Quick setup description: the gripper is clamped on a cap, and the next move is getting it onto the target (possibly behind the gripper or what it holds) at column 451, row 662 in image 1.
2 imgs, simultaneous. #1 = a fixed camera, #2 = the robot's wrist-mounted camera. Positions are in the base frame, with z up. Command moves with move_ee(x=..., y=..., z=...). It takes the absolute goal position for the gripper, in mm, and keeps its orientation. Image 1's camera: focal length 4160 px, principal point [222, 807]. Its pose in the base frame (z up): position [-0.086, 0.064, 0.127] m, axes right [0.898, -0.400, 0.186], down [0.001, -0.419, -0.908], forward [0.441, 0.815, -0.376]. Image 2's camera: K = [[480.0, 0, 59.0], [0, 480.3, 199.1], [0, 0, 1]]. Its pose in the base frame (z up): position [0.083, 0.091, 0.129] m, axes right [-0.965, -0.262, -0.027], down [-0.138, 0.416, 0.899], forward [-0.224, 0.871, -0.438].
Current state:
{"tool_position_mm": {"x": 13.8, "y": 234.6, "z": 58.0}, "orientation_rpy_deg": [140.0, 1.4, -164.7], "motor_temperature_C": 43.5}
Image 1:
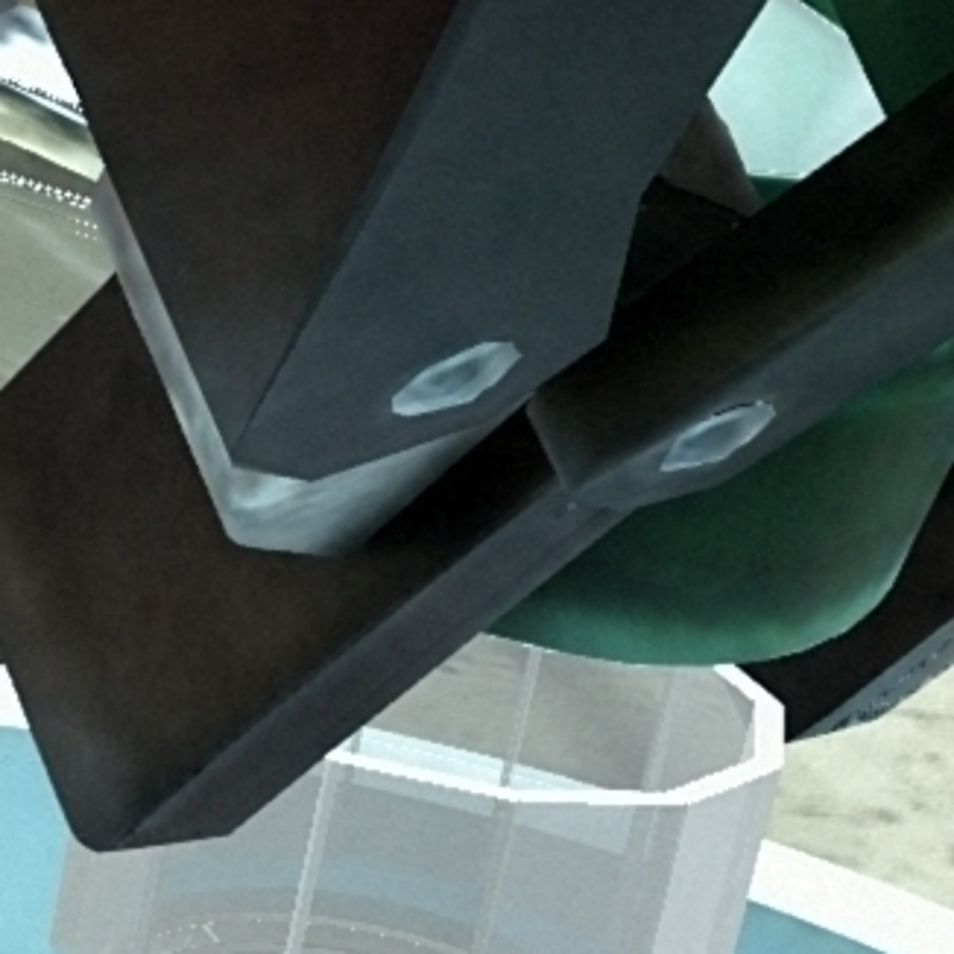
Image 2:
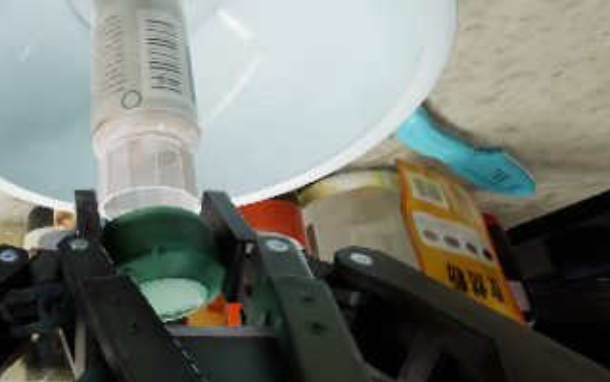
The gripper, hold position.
move_ee(x=13.8, y=234.6, z=58.0)
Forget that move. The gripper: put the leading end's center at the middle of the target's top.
move_ee(x=13.6, y=234.7, z=45.5)
